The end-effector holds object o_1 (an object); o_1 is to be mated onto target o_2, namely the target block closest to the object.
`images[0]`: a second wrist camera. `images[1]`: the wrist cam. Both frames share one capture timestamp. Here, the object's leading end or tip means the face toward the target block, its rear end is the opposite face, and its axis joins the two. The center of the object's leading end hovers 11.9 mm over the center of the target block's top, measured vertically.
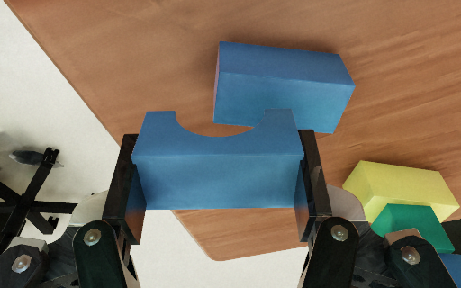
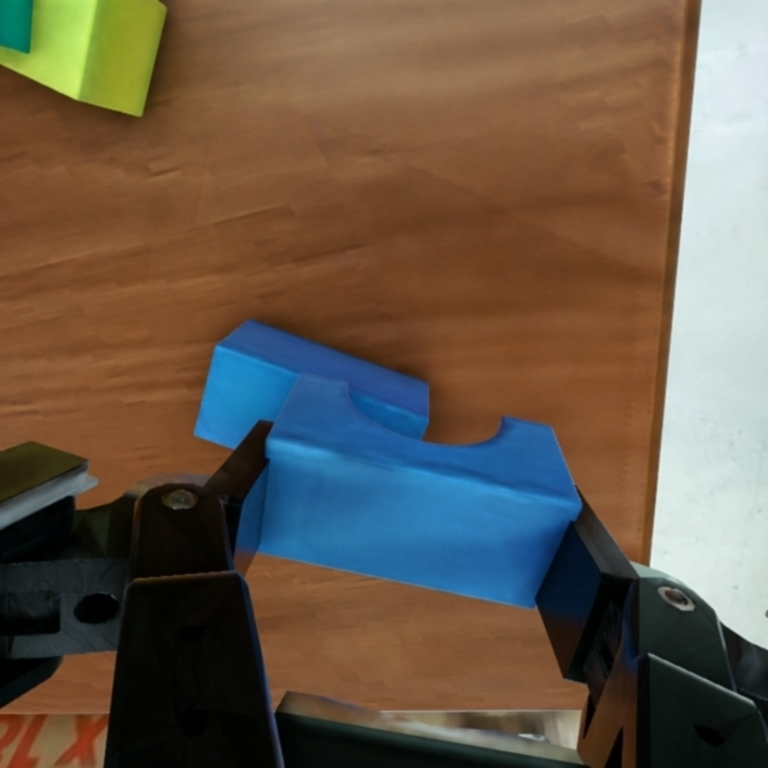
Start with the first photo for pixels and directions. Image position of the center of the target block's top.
[281, 105]
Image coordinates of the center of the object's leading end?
[220, 136]
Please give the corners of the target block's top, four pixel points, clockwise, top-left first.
[218, 71], [357, 85], [334, 134], [212, 124]
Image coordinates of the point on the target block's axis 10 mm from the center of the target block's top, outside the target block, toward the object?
[284, 119]
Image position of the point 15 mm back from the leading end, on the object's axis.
[219, 159]
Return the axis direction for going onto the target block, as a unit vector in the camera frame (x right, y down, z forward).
[-0.02, -0.69, 0.72]
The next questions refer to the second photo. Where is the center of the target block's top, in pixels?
[308, 428]
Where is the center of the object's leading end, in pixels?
[413, 448]
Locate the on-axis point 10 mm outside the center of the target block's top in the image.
[300, 446]
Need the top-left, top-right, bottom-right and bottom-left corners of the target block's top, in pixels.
[213, 343], [431, 420], [394, 506], [191, 436]
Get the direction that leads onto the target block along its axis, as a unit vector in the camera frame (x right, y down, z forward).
[0.08, -0.36, 0.93]
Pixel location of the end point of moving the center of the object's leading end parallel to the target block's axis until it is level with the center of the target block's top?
[414, 427]
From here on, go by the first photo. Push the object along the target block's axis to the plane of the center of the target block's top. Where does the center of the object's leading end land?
[220, 119]
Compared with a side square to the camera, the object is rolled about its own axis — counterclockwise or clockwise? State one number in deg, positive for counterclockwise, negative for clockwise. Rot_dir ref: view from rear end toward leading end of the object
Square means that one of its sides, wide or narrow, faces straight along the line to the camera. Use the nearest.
3
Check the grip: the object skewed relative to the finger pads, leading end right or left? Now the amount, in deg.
0°
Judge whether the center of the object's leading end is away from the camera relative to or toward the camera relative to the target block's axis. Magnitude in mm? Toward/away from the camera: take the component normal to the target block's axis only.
4.0 mm away
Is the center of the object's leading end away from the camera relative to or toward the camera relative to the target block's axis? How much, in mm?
4.0 mm away
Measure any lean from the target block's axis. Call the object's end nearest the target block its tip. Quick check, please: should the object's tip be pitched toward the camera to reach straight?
Yes
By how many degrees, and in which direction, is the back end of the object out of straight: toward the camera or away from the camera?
5°, toward the camera
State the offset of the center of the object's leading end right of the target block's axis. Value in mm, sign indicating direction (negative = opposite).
-28.7
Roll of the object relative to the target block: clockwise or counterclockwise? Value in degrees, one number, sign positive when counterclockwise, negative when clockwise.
8
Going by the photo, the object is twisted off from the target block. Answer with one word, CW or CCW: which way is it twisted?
CCW
